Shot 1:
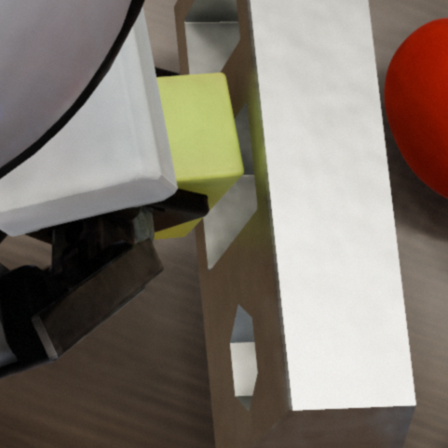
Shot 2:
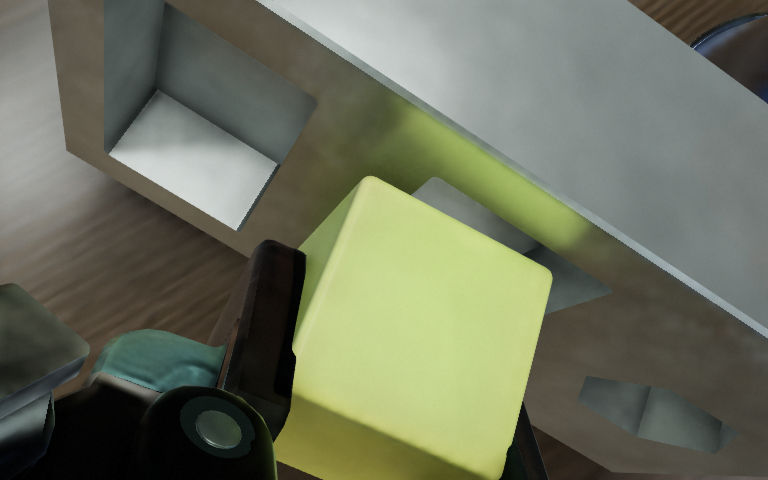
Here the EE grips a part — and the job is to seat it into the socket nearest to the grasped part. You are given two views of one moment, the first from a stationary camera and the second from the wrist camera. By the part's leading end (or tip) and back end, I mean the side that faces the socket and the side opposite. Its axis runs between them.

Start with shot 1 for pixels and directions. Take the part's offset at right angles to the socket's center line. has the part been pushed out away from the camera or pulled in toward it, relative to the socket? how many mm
pushed out away from the camera, 2 mm
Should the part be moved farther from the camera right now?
No
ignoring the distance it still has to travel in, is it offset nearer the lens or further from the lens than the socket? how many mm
further from the lens, 2 mm
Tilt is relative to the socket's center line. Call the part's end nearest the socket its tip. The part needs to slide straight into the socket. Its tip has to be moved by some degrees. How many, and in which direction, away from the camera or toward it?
4 degrees, toward the camera.
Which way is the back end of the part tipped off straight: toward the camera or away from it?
The back end is tipped toward the camera.
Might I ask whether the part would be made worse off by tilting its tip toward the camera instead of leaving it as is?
No
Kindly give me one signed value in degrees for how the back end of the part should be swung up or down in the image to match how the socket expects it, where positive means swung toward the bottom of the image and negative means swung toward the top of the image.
-4°
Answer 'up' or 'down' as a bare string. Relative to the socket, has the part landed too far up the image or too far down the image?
up
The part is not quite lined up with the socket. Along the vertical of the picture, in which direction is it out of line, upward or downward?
Upward
